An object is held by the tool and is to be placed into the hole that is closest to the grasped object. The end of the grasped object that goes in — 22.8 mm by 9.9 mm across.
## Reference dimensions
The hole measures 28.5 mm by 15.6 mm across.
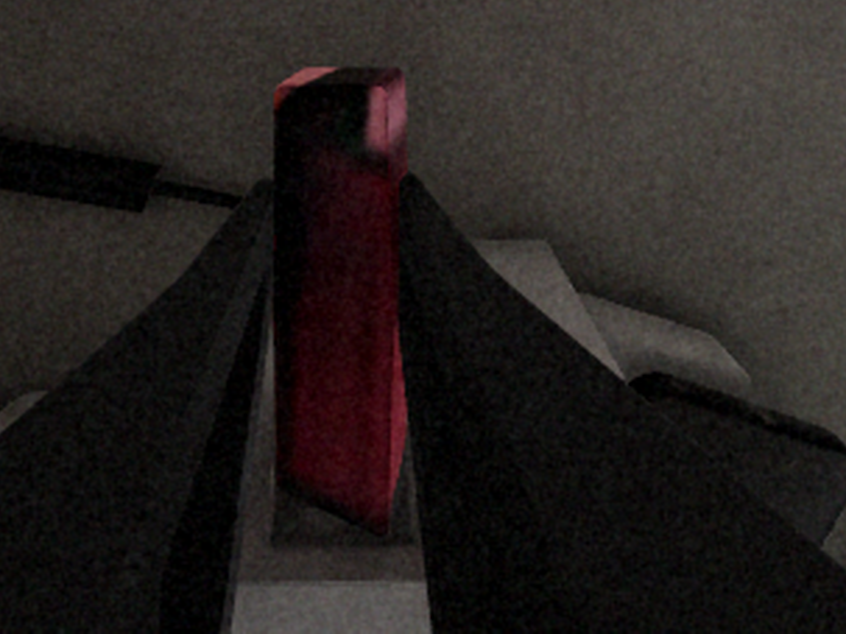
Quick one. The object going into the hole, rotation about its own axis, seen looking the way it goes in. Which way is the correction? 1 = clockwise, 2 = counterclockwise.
2
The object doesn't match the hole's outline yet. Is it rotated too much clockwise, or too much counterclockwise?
It's rotated too much clockwise.
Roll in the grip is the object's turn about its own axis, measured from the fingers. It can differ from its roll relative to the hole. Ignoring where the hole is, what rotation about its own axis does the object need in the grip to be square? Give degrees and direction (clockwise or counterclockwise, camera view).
24° counterclockwise
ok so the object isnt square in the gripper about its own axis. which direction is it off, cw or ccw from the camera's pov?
cw
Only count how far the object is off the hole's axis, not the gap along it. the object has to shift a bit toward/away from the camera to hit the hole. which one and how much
away, 2.0 mm
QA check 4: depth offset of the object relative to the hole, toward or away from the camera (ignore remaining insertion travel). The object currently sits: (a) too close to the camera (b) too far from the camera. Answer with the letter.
a
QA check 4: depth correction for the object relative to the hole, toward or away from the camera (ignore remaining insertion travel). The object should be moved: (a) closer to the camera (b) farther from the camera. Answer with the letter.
b
